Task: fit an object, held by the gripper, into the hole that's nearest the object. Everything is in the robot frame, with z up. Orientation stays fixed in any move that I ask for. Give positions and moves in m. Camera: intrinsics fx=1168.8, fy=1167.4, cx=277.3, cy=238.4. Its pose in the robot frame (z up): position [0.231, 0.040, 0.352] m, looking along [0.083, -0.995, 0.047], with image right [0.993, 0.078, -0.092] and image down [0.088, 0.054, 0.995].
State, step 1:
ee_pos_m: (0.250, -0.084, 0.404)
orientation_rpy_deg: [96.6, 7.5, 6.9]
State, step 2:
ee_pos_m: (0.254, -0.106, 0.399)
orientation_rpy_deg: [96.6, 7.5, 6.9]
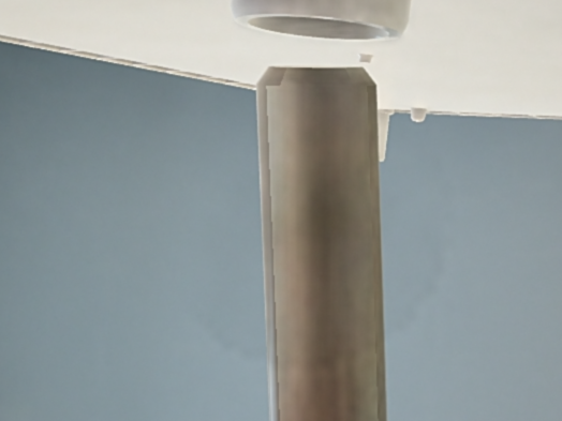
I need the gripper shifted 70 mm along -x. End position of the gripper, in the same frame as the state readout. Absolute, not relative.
(0.184, -0.106, 0.399)
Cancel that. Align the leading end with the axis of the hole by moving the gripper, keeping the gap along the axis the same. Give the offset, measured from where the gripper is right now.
(0.000, 0.002, 0.000)
